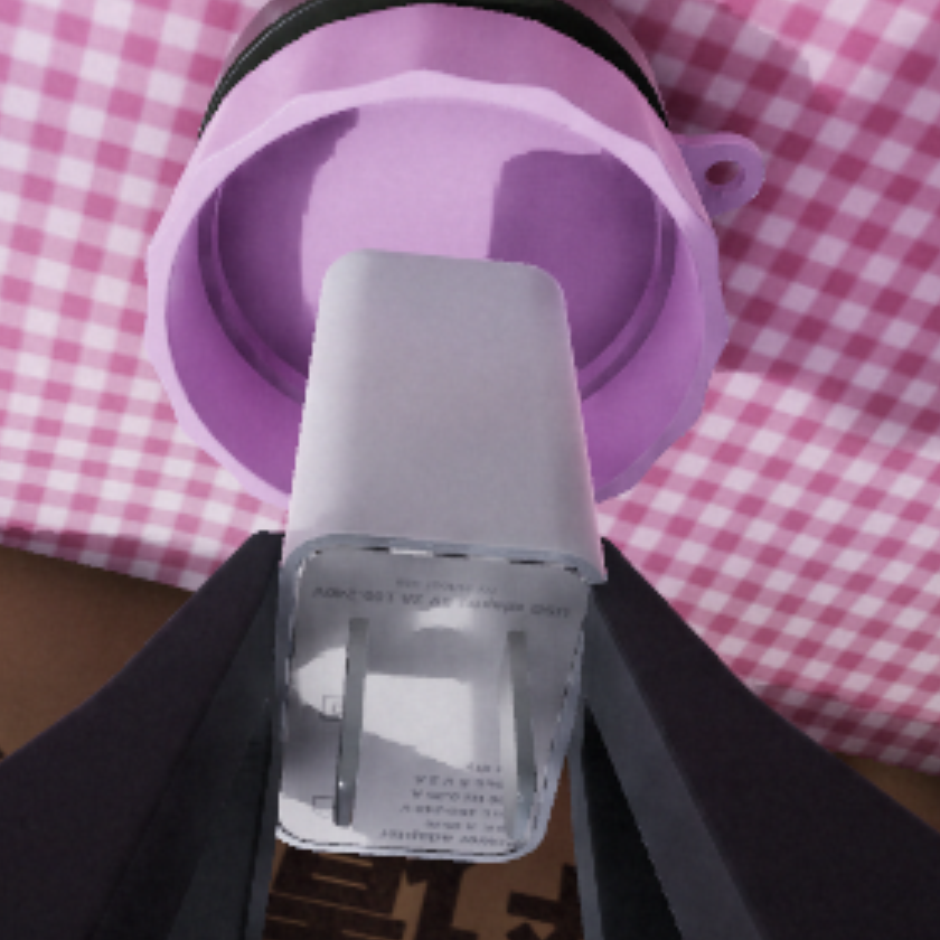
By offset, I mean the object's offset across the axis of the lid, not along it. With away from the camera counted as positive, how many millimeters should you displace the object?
-2.9 mm
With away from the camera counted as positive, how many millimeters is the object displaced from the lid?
2.9 mm
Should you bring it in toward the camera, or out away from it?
In toward the camera
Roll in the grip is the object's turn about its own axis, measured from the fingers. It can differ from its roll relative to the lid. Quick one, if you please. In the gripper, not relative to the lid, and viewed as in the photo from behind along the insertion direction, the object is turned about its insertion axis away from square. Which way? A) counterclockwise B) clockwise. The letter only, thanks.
B
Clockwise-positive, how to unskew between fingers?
-5.6°
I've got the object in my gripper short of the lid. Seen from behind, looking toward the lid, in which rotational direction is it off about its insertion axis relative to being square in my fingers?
Clockwise
